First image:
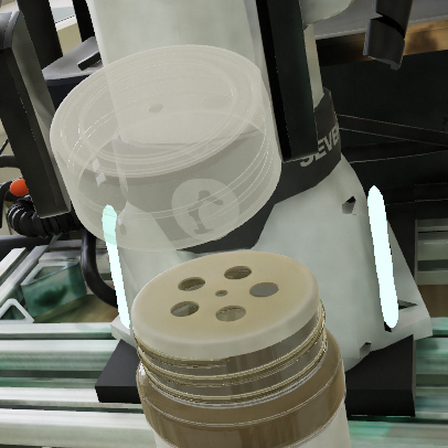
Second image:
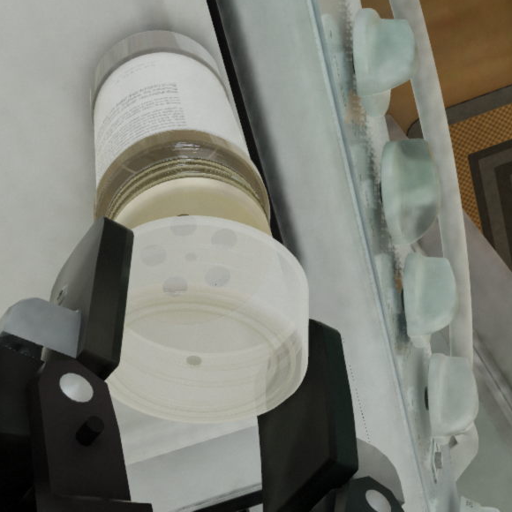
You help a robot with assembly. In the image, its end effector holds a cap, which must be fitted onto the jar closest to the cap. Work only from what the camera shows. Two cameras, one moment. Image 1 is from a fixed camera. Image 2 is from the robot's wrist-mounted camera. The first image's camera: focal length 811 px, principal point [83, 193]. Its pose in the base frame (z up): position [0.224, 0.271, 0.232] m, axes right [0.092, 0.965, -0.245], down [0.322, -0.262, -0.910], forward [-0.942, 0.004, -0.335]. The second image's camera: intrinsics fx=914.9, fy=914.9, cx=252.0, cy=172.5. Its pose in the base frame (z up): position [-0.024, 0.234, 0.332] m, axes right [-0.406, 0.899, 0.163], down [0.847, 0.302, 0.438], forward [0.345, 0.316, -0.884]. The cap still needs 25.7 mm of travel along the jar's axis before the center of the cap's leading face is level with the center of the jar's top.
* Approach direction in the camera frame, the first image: [0.25, 0.91, 0.34]
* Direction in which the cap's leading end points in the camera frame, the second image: [0.05, -0.67, 0.74]
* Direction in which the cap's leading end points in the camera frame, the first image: [0.27, 0.73, 0.63]
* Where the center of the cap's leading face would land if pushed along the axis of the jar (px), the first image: [198, 282]
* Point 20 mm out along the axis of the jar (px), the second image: [200, 306]
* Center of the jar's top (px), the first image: [221, 292]
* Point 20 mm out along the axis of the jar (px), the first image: [202, 206]
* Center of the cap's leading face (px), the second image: [202, 290]
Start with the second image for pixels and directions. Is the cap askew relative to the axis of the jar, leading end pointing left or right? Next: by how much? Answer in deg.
13.8 degrees right
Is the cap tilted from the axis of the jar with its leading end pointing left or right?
Right
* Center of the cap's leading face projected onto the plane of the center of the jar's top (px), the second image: [189, 229]
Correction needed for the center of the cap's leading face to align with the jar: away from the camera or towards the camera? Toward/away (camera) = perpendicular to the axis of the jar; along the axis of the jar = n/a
Away
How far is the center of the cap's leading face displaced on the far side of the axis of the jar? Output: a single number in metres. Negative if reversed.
-0.0077
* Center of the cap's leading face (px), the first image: [173, 174]
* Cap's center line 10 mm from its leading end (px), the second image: [197, 329]
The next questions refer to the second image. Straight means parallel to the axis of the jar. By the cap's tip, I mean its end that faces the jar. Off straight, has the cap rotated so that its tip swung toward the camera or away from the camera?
Toward the camera
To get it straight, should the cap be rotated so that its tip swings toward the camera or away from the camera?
Away from the camera
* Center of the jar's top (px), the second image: [190, 257]
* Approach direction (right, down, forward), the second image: [-0.16, -0.44, 0.88]
